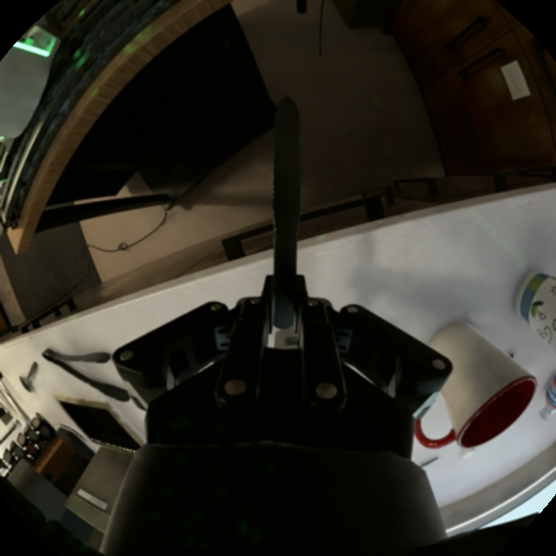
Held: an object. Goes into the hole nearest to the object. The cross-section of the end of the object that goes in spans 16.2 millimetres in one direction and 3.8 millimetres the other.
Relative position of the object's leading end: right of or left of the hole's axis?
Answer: left
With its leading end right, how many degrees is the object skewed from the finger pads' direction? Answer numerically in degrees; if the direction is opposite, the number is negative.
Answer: 0
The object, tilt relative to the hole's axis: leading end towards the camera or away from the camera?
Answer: towards
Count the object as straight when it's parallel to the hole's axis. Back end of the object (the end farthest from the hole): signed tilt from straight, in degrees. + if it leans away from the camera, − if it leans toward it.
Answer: 16°
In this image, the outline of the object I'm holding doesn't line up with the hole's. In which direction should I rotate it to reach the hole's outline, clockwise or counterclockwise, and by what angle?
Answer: Clockwise, 11°.
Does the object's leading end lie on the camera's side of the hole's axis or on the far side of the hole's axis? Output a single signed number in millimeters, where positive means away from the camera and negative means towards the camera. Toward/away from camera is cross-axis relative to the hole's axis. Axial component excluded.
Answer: 1.3
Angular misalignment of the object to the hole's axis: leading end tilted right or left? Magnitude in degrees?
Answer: left, 12°
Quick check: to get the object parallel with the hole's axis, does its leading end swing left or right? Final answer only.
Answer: right
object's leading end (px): (283, 329)
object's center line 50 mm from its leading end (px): (285, 259)
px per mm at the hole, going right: 1.4
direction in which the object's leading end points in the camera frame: [-0.02, 0.96, 0.29]
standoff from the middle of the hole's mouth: 13.4 mm
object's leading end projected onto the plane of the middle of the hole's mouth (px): (286, 341)
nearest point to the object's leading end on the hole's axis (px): (296, 327)
